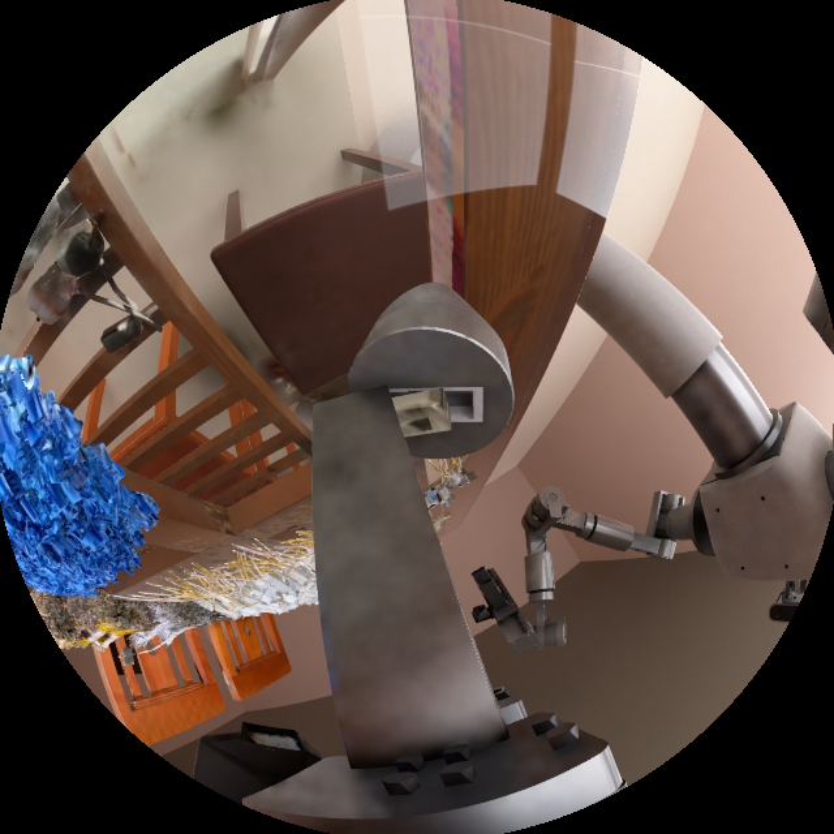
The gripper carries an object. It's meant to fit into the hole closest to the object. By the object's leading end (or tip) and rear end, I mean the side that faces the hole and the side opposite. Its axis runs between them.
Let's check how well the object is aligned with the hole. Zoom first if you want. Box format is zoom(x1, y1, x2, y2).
zoom(300, 310, 540, 550)
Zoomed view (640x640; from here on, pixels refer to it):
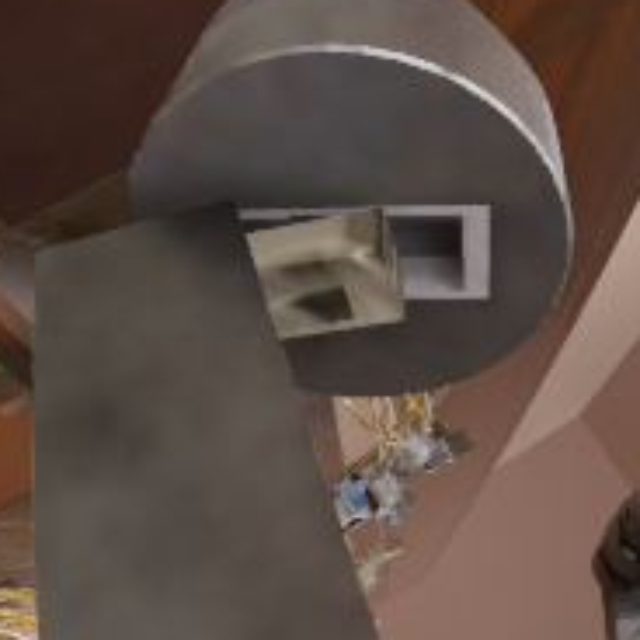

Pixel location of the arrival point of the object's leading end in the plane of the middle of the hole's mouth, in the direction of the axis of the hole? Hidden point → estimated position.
(282, 255)

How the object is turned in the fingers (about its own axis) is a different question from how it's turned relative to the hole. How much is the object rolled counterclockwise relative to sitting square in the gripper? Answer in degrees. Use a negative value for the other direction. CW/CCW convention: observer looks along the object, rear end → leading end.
11

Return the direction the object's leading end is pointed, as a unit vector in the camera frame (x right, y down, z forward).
[0.07, -0.69, 0.72]

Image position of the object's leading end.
(280, 263)

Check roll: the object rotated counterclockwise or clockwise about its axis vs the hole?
Counterclockwise

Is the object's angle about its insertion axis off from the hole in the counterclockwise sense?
Yes.

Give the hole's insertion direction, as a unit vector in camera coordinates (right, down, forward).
[0.15, -0.68, 0.72]

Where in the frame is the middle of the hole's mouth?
(342, 255)

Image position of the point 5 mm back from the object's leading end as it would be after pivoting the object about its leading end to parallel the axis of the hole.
(273, 291)

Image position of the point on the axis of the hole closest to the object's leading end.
(341, 262)

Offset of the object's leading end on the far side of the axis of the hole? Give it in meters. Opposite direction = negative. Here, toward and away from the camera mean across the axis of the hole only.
0.0022

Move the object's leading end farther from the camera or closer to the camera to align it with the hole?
Closer

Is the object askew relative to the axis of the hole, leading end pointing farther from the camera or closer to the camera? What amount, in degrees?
0 degrees

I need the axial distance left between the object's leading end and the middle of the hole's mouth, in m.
0.0014
